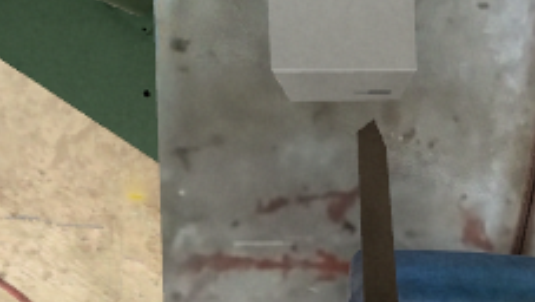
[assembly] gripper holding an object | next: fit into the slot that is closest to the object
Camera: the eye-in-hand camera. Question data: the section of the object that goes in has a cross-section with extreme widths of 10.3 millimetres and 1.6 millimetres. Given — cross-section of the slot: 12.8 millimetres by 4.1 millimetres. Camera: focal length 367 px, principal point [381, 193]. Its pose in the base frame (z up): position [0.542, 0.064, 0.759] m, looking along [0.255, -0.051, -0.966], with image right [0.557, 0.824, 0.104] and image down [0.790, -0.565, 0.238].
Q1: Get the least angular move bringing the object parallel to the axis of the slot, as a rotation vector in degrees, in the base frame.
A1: [0, -1, -1]
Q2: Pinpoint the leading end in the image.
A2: [371, 119]
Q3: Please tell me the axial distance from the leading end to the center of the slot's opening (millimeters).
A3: 8 mm
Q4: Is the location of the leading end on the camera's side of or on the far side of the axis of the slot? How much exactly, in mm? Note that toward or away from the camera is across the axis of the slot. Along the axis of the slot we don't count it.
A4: Hard to tell from this view: somewhere between 5 mm to the camera's side and 8 mm to the far side. A closer look or another angle would help.
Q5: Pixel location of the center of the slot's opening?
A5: [371, 92]
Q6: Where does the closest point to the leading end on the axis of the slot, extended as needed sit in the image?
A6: [372, 117]
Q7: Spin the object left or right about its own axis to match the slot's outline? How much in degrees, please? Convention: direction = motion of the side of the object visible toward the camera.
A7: Can't tell exactly from this view: somewhere between 22° left and 16° right. A closer look or another angle would help.
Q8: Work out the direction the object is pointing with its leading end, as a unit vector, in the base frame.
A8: [-0.83, 0.52, -0.22]
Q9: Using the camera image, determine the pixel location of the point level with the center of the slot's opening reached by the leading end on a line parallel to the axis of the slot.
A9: [370, 95]
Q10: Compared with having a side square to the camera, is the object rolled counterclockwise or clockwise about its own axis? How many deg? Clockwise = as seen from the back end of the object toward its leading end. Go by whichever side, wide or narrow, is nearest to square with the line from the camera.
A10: Can't tell exactly from this view: probably between 28° clockwise and 9° counterclockwise. A closer look or another angle would help.
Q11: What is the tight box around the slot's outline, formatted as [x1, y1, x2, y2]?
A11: [352, 90, 391, 94]
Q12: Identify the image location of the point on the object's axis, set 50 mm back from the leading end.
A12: [379, 263]
